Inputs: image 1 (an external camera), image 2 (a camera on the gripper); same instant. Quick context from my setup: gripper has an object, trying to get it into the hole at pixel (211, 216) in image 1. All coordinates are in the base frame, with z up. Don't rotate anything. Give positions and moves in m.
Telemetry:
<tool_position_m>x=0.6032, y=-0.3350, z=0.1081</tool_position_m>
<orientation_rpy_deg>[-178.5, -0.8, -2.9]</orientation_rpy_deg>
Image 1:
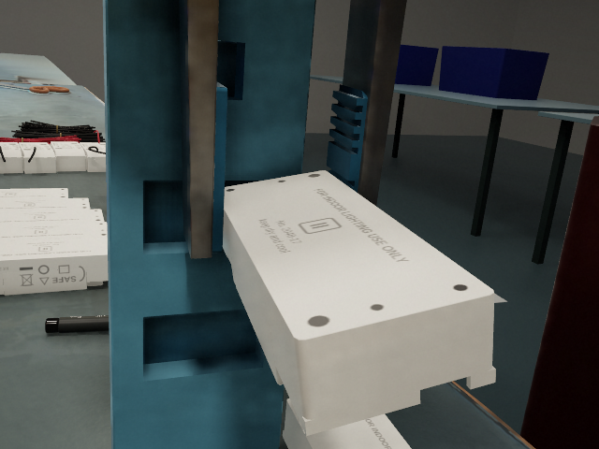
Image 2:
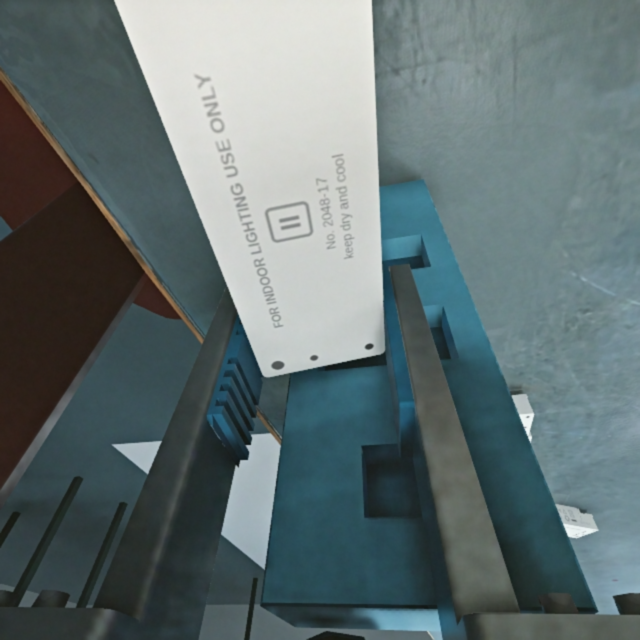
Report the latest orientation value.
[-178.5, -0.8, -2.9]

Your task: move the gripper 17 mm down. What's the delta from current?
x=0.0000, y=0.0000, z=-0.0170
